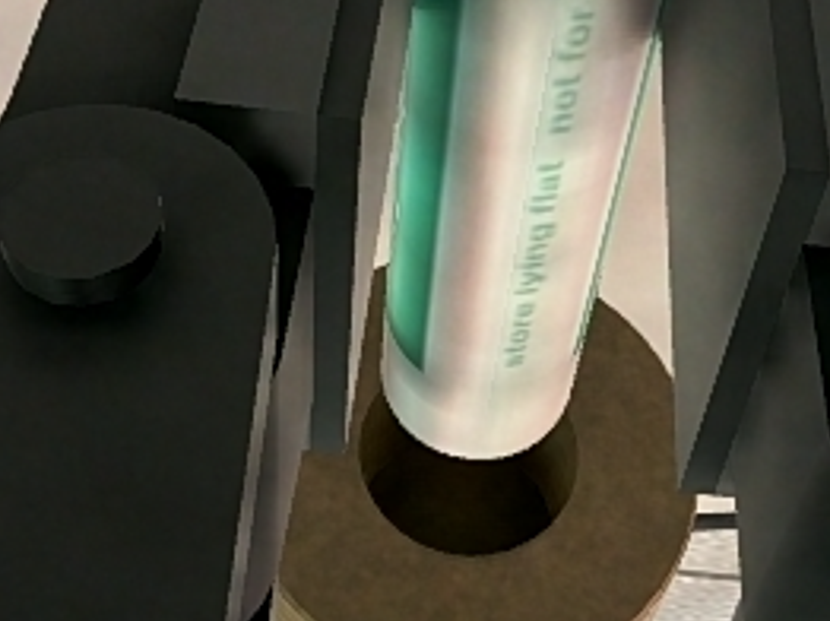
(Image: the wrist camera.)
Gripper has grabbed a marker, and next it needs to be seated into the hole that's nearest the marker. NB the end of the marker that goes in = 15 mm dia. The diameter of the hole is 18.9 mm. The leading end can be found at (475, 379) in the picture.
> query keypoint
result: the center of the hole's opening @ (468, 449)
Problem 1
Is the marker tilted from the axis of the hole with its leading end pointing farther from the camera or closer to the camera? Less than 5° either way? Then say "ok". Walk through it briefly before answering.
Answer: Leading end at (475, 379)
30 mm back along its center line: (511, 151)
If it were straight, that would be at (512, 166)
The difference has a component of 14.9 px farther from the camera
At about 12.57 px/mm, that's 14.9 / 12.57 = 1.2 mm
Its back end leans asin(1.2 / 30) = 2° that way, so its leading end points closer to the camera
=> ok
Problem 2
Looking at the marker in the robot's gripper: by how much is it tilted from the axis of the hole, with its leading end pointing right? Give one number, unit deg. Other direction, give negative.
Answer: 0
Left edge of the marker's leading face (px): (382, 362)
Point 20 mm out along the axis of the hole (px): (489, 338)
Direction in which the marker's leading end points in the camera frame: [-0.07, 0.63, 0.77]
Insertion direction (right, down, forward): [-0.07, 0.60, 0.80]
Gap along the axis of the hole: 13.5 mm
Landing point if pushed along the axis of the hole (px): (462, 452)
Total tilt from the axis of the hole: 2°
